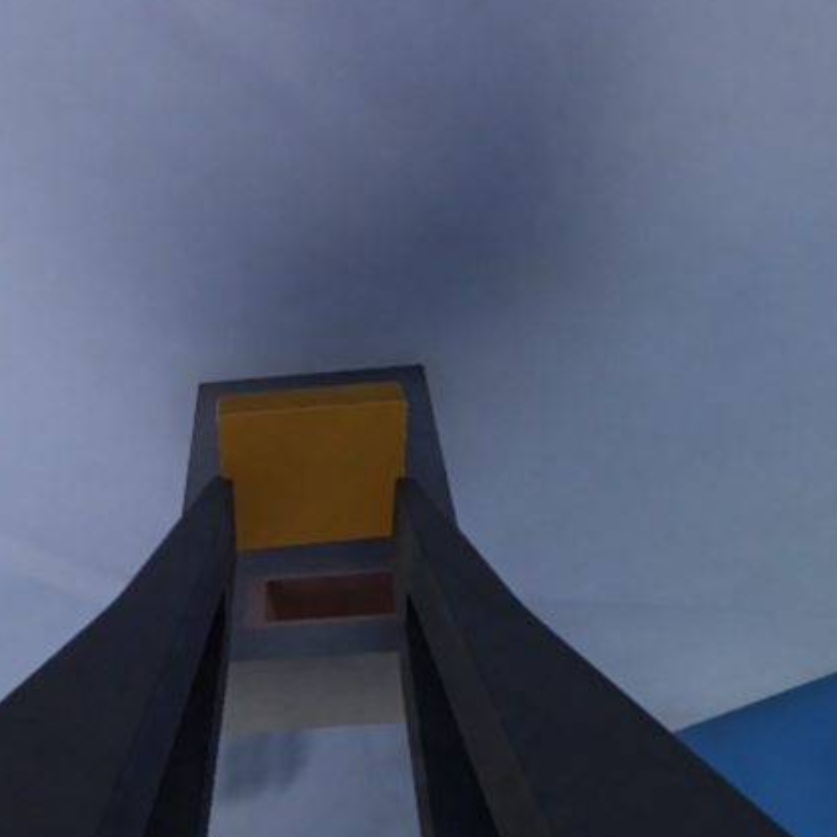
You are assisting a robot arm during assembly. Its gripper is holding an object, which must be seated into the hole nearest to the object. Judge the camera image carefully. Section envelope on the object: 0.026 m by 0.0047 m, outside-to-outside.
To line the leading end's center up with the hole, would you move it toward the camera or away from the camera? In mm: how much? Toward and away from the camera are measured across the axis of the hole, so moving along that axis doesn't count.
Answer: 0 mm

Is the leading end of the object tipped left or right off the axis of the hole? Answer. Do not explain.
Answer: left

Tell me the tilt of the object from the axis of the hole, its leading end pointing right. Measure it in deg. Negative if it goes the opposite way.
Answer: -5.7

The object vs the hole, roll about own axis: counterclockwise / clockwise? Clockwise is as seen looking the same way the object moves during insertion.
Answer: counterclockwise

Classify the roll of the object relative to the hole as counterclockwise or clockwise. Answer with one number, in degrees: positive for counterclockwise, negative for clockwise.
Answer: 5.0

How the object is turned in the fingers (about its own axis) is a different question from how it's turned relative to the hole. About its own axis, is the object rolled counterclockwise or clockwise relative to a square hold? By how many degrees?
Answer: counterclockwise, 6.1 deg

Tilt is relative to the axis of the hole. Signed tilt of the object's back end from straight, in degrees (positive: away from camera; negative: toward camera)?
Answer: +9.2°

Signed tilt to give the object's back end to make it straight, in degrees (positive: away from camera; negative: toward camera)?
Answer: -9.2°
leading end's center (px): [313, 530]
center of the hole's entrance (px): [346, 595]
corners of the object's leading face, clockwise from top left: [229, 525], [393, 510], [400, 535], [229, 552]
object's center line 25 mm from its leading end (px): [311, 403]
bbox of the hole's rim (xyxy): [264, 569, 433, 622]

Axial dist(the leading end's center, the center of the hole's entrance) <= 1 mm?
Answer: no
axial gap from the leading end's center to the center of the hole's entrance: 21 mm
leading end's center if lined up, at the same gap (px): [337, 526]
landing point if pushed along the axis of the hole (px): [325, 598]
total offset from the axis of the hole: 4 mm
